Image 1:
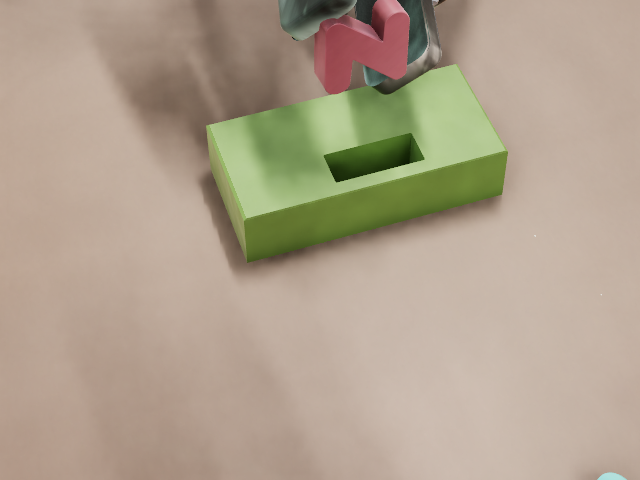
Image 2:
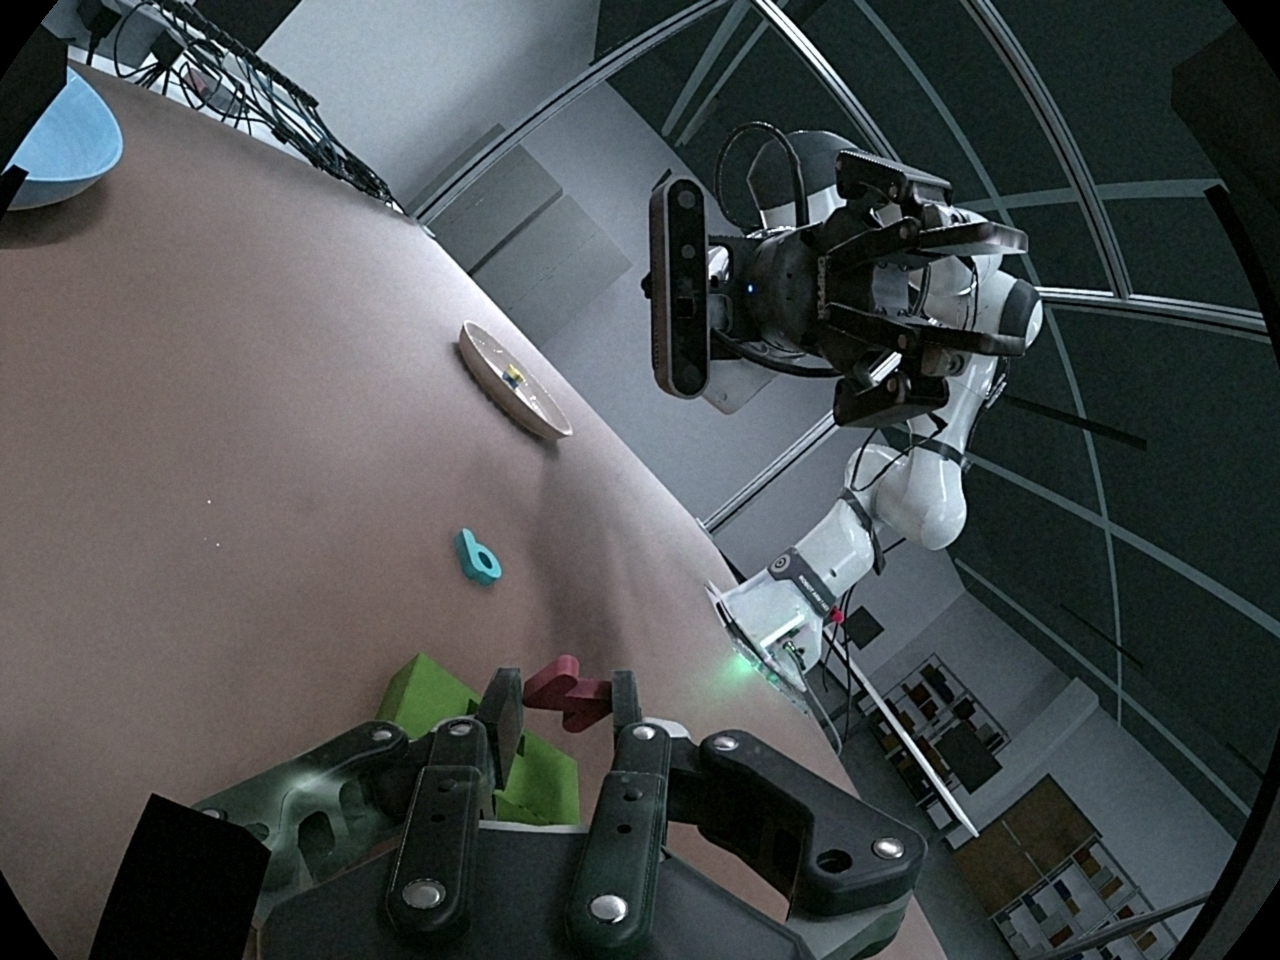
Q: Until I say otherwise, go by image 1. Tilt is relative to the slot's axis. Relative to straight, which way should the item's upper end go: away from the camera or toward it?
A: Its upper end should go toward the camera.
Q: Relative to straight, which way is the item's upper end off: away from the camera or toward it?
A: Its upper end is off away from the camera.
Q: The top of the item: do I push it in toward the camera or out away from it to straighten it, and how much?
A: In toward the camera, 9 degrees
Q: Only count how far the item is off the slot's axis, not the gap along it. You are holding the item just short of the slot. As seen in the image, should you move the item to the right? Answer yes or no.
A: Yes
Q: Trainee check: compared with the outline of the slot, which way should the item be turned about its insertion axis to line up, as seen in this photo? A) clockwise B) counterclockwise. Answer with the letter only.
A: A
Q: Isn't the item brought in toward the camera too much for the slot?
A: No
